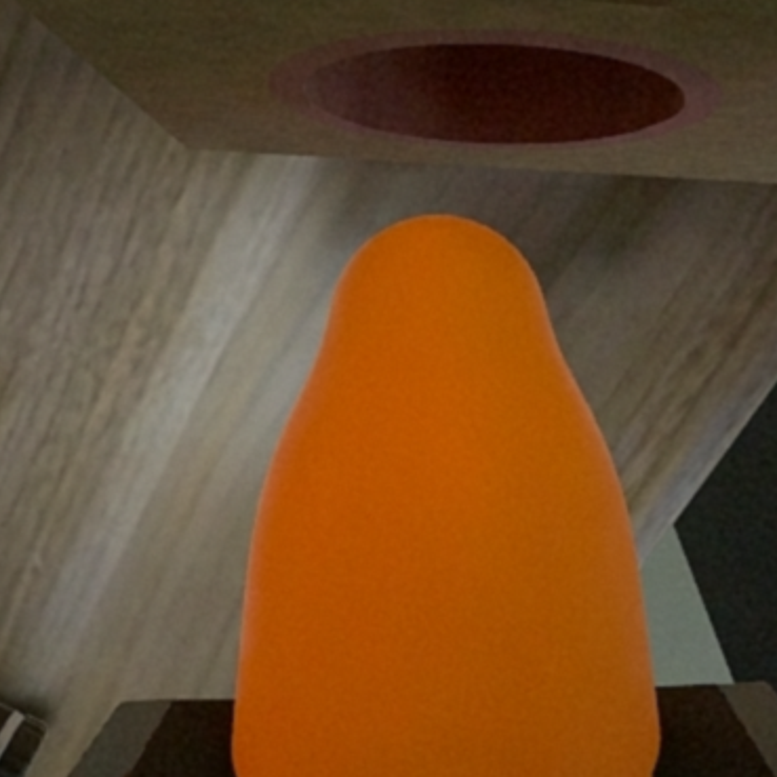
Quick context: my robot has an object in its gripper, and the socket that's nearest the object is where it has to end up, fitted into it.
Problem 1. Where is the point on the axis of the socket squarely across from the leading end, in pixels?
(488, 217)
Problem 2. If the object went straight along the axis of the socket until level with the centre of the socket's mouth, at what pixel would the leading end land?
(440, 106)
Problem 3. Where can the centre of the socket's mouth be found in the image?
(492, 104)
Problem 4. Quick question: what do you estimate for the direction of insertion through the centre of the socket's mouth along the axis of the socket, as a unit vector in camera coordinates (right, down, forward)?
[0.04, -0.99, 0.09]
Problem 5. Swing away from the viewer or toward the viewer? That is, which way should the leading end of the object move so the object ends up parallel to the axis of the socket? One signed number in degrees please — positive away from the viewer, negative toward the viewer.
-4
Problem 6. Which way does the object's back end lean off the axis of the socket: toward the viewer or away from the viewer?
Toward
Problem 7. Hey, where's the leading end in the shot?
(435, 217)
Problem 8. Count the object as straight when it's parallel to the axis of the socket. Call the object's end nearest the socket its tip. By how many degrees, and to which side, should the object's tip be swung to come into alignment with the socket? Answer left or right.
4 degrees, right
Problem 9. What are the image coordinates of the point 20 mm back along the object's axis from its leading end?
(440, 423)
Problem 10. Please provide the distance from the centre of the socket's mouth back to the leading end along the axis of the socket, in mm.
11.2
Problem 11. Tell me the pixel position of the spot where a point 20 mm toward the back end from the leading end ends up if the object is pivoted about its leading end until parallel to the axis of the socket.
(426, 421)
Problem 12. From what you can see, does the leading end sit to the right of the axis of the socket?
No
